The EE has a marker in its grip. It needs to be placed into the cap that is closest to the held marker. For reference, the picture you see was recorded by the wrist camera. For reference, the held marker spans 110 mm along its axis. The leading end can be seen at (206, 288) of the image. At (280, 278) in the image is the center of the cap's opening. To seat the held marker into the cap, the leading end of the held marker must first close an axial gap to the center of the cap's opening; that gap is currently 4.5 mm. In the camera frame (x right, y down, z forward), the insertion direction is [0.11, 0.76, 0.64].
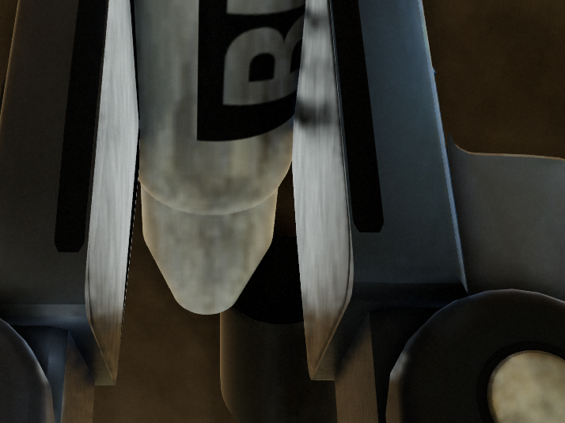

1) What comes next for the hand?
Swing the marker's back end 7° to the left, pivoting on its leading end. Move the marker 9 mm to the right and 4 mm further from the camera. Then push it straight in.

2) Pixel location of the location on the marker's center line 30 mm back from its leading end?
(212, 73)

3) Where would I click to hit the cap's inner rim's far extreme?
(274, 237)

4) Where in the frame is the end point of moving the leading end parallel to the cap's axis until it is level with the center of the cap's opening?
(209, 312)

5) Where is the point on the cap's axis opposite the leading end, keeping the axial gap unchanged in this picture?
(278, 254)

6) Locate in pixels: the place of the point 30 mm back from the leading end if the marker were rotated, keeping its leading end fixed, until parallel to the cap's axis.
(173, 78)
